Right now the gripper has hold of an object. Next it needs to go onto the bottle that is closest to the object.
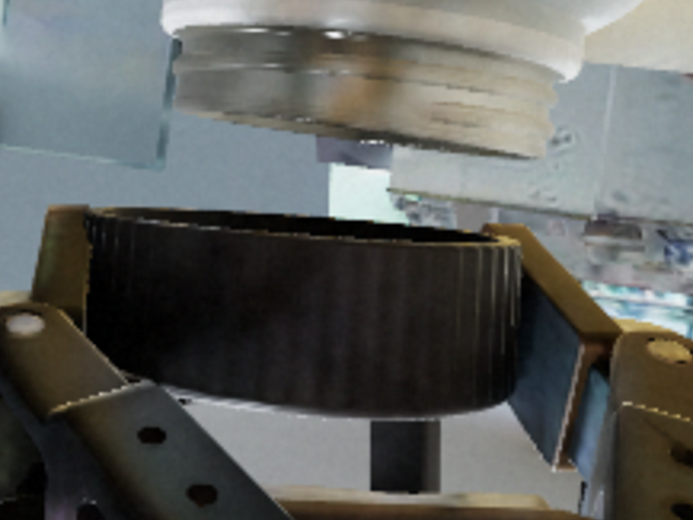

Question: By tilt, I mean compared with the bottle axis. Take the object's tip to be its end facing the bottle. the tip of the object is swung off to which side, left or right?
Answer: left
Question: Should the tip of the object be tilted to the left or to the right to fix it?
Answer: The tip should be tilted to the right.
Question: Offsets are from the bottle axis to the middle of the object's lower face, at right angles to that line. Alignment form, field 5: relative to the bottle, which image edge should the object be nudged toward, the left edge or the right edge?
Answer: Right edge
